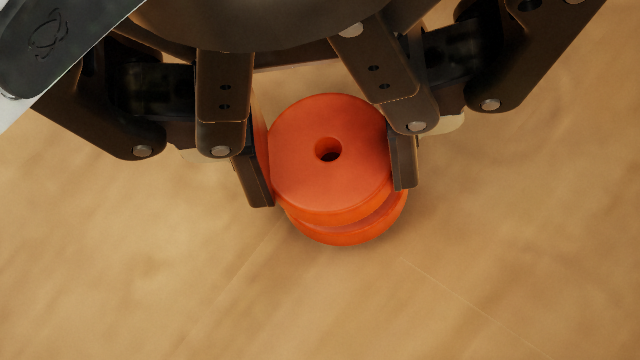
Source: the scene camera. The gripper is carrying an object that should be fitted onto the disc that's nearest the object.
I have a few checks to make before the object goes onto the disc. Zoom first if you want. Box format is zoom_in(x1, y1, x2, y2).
zoom_in(220, 70, 460, 310)
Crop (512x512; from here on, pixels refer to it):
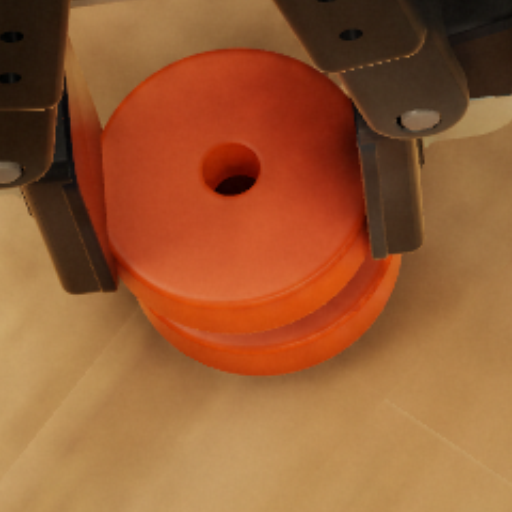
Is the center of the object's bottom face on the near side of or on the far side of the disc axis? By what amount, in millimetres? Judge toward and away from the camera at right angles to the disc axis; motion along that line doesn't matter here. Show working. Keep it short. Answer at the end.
Lower end at (239, 206), disc at (257, 220)
Gap along the axis ≈ 2.5 mm
Pushed straight on, it lands at (242, 213)
Its miss has a component of 11.2 px to the far side
Scale that way ≈ 7.09 px/mm
Offset = 11.2 / 7.09 = 1.6 mm
Final answer: Far side, 1.6 mm
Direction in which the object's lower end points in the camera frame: [0.11, 0.40, 0.91]
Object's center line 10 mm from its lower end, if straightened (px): (231, 175)
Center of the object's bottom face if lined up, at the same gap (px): (255, 213)
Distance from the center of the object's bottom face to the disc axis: 2.3 mm
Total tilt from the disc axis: 1°
